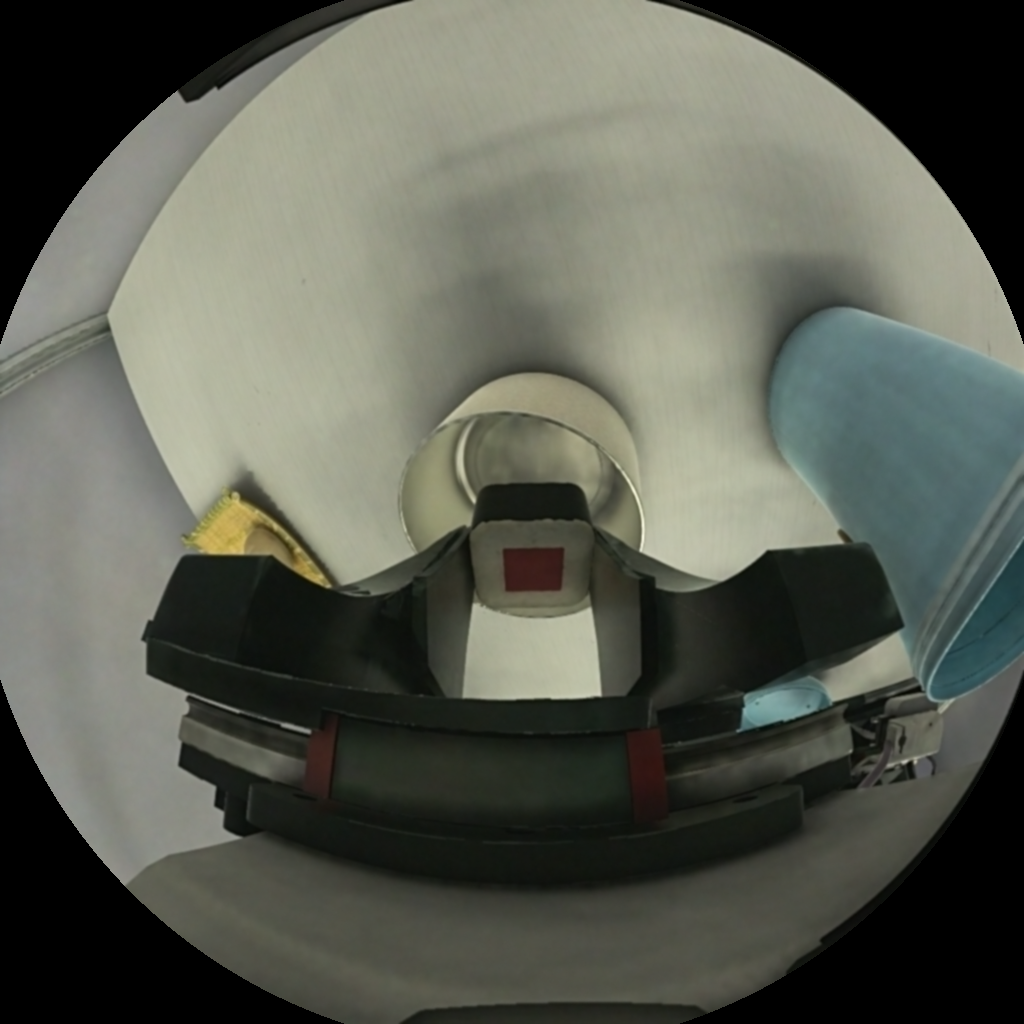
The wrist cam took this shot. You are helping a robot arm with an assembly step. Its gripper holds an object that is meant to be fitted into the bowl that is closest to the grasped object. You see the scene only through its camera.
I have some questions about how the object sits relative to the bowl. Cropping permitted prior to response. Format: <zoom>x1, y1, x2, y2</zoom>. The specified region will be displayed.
<zoom>260, 260, 740, 740</zoom>
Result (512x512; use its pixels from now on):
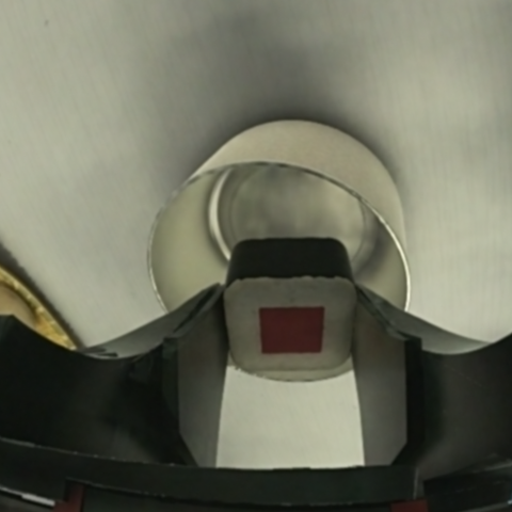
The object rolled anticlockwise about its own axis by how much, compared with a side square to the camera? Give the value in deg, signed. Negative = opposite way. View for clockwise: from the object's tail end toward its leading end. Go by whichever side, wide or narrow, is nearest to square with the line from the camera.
-1
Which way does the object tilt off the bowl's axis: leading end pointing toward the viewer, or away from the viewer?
Away
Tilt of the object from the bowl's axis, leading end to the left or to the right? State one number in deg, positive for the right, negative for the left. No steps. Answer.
-11
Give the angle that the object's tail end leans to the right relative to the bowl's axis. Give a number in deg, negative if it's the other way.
11
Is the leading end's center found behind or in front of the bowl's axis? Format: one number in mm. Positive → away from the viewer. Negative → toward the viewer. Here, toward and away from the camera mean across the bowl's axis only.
-14.6
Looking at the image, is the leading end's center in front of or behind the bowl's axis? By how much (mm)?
In front, 14.6 mm
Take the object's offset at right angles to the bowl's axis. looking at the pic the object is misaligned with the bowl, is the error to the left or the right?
to the right
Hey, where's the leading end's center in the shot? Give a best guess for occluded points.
x=289, y=284
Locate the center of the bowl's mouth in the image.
x=270, y=293
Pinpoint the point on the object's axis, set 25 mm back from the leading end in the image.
x=290, y=330
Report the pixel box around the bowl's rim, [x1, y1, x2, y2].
[150, 165, 405, 380]
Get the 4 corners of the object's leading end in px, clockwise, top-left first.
x=228, y=236, x=349, y=234, x=340, y=325, x=237, y=326
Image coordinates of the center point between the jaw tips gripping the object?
x=288, y=266
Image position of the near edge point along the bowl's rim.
x=309, y=173
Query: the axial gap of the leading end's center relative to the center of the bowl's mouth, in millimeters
8.9 mm
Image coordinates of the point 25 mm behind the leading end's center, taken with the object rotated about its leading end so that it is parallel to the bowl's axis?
x=274, y=329
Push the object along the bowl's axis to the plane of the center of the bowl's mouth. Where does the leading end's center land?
x=293, y=271
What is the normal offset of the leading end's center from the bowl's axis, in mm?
15.7 mm
